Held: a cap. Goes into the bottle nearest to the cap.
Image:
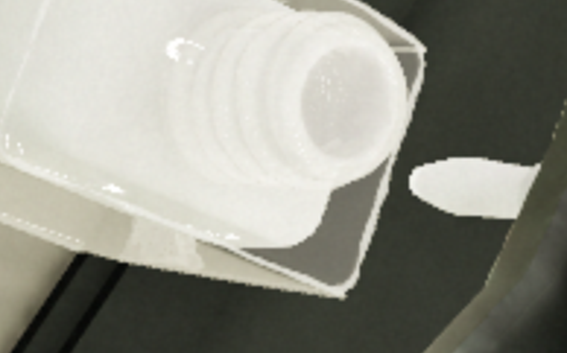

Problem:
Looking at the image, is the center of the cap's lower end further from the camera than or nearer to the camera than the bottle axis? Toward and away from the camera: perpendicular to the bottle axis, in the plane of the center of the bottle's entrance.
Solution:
further
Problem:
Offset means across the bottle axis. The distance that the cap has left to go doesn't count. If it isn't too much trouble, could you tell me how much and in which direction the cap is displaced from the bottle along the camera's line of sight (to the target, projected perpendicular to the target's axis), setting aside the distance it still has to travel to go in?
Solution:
4.3 mm away from the camera
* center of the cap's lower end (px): [423, 180]
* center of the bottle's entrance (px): [348, 102]
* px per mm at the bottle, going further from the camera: 12.2
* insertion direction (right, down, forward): [-0.73, 0.04, 0.69]
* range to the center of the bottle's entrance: 18.0 cm
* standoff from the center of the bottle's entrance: 3.1 mm
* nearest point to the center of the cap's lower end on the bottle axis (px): [377, 104]
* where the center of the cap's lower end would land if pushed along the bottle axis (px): [394, 178]
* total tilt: 1.7 degrees
